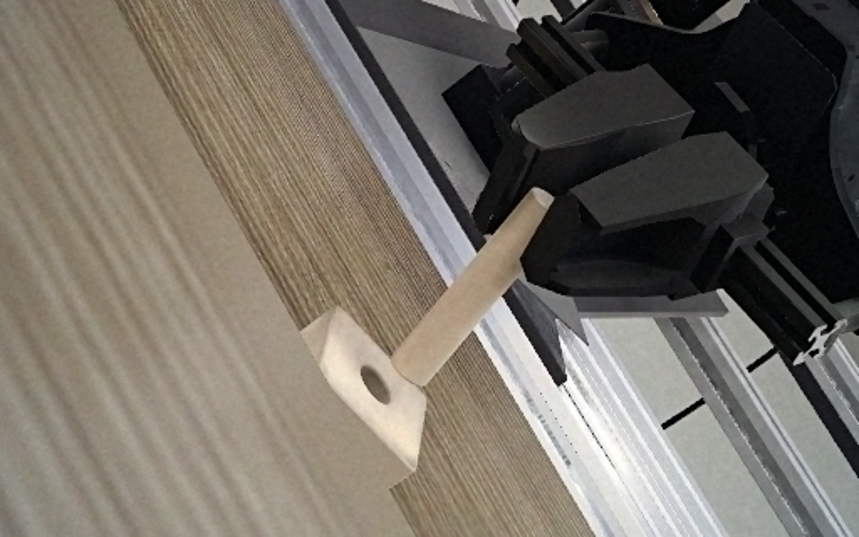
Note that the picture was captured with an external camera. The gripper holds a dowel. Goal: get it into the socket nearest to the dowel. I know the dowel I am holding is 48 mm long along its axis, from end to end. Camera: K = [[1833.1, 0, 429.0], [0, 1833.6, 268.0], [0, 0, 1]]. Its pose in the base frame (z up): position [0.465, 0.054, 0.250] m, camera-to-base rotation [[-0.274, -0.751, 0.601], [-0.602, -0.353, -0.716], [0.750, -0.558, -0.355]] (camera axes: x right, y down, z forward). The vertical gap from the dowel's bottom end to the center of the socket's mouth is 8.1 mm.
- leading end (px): [407, 371]
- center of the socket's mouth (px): [376, 384]
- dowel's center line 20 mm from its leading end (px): [466, 302]
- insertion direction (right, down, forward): [-0.75, 0.56, 0.36]
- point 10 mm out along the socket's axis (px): [412, 358]
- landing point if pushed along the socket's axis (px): [378, 392]
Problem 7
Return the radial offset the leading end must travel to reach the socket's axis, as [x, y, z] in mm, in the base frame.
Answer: [2.3, -0.3, 0.0]
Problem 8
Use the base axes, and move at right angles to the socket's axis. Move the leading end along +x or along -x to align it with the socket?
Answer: +x
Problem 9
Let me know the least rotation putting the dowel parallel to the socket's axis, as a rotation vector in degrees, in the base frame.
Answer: [7, -11, 0]
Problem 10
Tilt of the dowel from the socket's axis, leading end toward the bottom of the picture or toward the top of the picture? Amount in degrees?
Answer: 13.0° down
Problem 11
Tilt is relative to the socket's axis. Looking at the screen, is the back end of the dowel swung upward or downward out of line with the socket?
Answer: upward
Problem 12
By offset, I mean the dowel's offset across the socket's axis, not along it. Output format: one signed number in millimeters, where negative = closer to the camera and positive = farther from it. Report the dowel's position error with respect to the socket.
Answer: -1.6
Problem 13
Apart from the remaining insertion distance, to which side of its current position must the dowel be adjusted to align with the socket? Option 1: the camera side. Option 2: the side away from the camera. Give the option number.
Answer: 2
